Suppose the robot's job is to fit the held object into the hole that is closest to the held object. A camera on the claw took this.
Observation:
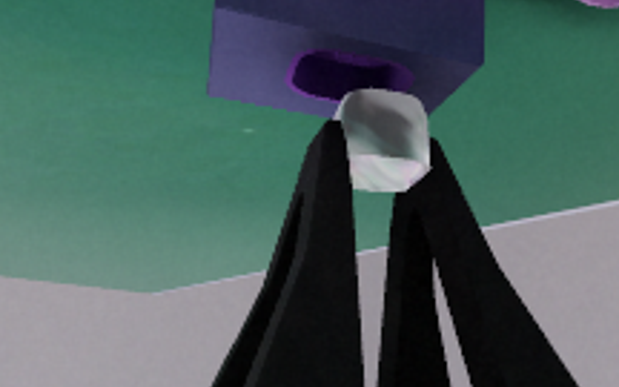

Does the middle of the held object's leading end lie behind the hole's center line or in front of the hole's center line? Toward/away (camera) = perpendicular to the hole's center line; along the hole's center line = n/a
Behind

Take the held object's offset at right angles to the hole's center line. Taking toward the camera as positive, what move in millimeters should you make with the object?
6 mm

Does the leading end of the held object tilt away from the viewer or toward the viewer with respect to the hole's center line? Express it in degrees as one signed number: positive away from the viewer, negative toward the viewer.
6

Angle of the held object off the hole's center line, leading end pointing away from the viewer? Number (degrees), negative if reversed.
6
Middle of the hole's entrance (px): [348, 80]
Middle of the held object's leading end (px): [378, 105]
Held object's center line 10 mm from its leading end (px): [378, 146]
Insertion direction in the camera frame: [0.07, -0.92, 0.38]
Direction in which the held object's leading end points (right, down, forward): [-0.01, -0.88, 0.47]
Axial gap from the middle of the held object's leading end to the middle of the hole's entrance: 2 mm
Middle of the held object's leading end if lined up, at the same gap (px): [347, 90]
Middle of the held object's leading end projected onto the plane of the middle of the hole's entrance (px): [379, 95]
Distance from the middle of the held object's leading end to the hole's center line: 9 mm
